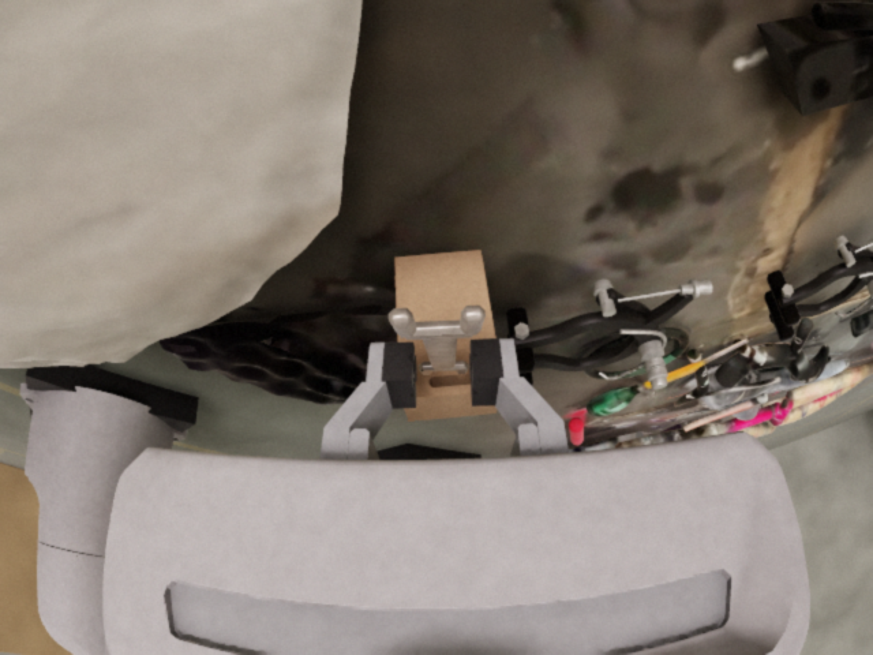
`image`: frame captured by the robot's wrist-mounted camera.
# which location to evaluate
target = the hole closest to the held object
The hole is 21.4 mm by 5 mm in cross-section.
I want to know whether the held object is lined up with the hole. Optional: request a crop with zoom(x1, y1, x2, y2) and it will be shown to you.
zoom(320, 200, 540, 420)
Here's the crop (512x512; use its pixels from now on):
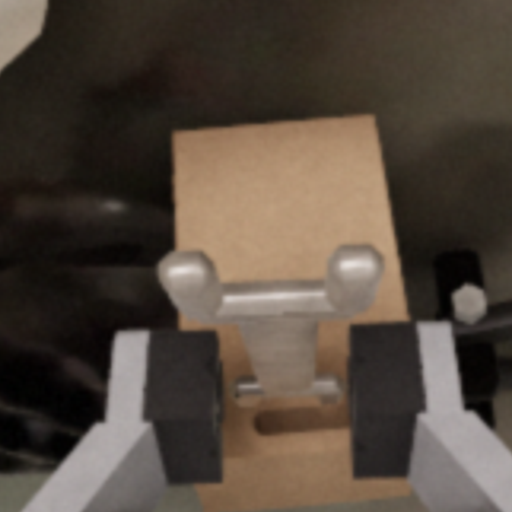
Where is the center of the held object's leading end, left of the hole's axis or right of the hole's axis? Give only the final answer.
left
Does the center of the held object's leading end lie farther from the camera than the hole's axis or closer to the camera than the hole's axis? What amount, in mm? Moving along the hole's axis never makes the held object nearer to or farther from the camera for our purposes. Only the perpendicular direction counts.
4.1 mm farther
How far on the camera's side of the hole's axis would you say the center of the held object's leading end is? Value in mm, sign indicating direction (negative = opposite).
-4.1
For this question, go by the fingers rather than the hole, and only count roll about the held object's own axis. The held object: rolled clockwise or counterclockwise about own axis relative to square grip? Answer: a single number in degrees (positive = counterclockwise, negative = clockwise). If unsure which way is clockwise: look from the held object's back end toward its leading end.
0
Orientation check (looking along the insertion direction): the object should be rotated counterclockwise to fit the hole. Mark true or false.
True
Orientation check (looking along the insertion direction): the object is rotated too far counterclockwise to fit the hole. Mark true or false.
False
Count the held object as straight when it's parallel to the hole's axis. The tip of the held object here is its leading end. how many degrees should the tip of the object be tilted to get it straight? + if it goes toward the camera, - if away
+15°
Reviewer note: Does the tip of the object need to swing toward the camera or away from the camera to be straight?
The tip needs to swing 15° toward the camera.
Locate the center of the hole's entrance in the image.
[310, 418]
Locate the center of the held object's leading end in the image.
[288, 396]
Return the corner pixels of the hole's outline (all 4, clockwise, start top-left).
[252, 411], [366, 401], [370, 425], [254, 436]
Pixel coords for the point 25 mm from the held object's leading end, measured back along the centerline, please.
[286, 378]
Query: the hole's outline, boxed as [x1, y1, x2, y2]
[252, 401, 370, 436]
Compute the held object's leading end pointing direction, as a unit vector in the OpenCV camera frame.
[0.03, 0.21, 0.98]
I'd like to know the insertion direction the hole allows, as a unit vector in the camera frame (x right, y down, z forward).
[0.04, 0.46, 0.89]
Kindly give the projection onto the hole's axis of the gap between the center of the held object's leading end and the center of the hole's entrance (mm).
1.1
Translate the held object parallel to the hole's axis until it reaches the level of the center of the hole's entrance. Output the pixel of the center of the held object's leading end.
[288, 398]
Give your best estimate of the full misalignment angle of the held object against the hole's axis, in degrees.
15
